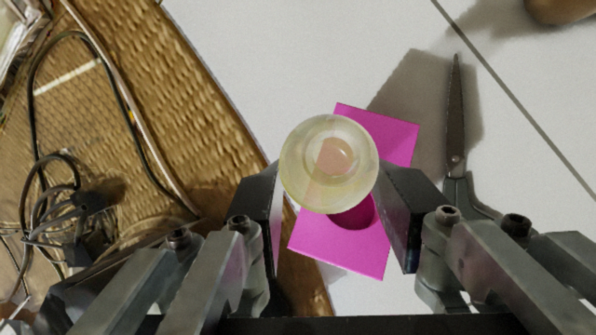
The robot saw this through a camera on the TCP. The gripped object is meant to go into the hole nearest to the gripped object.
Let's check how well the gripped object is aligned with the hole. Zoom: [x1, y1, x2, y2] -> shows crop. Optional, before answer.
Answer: [130, 0, 460, 330]
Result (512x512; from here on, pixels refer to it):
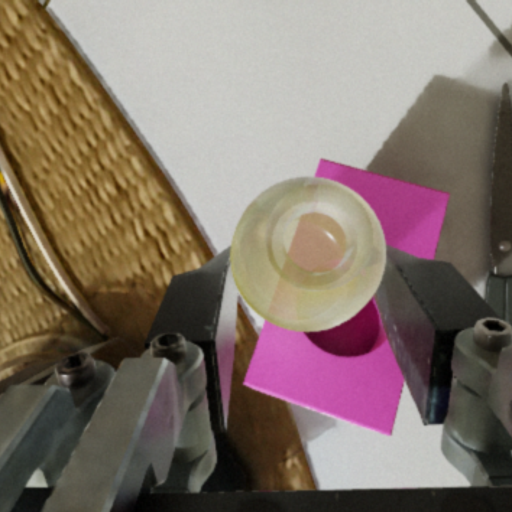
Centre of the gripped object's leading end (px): (295, 270)
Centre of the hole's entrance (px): (346, 306)
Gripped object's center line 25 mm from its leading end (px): (299, 265)
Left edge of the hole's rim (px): (295, 306)
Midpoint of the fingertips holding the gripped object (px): (300, 250)
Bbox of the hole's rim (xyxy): [296, 258, 397, 356]
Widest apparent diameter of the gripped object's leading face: 91 px
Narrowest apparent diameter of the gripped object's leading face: 90 px
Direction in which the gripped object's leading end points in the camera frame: [0.04, 0.08, 1.00]
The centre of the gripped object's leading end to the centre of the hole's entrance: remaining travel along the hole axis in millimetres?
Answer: Can't tell exactly from nearly end-on: about 0 to 15 mm. A side view would help.
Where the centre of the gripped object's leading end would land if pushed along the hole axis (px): (295, 274)
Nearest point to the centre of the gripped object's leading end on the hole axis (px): (348, 302)
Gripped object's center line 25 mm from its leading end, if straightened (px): (297, 248)
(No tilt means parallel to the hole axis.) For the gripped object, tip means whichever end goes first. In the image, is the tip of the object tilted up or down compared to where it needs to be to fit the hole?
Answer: up
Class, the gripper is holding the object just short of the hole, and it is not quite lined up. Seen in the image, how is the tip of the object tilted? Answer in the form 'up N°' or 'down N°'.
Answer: up 13°
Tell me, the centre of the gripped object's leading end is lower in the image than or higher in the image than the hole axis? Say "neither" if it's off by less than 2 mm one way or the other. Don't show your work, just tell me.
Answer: Higher
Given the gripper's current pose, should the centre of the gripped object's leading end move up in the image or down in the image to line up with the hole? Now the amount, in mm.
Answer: 13 mm down
